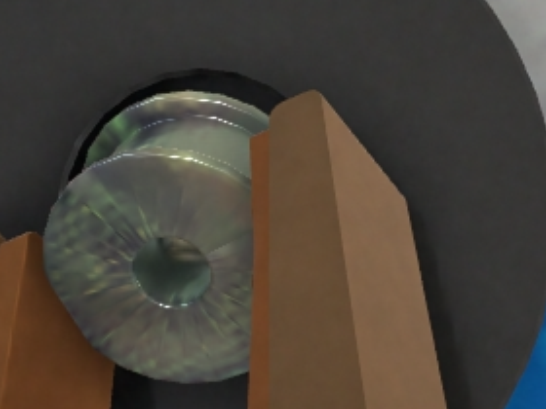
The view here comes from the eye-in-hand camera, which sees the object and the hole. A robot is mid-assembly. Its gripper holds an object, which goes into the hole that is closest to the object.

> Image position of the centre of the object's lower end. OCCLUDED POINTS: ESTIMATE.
x=202, y=202
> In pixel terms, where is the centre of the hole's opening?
x=200, y=210
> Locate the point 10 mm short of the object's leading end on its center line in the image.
x=173, y=267
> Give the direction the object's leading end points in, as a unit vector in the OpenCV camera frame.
[0.18, -0.40, 0.90]
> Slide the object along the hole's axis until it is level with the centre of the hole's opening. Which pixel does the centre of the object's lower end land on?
x=202, y=202
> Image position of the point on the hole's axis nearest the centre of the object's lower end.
x=200, y=211
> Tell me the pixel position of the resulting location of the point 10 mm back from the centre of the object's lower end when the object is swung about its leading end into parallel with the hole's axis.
x=202, y=202
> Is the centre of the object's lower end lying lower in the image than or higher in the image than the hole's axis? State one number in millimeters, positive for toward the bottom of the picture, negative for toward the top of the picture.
-0.7
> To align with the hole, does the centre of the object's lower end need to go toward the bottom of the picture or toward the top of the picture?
down
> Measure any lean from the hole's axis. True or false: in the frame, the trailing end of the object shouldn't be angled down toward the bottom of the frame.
True
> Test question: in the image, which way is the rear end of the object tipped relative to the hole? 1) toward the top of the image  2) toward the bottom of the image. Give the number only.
2
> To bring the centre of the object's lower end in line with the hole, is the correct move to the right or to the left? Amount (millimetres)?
0.2 mm left
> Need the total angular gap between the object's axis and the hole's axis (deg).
32.5
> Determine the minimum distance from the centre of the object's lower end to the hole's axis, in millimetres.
0.7
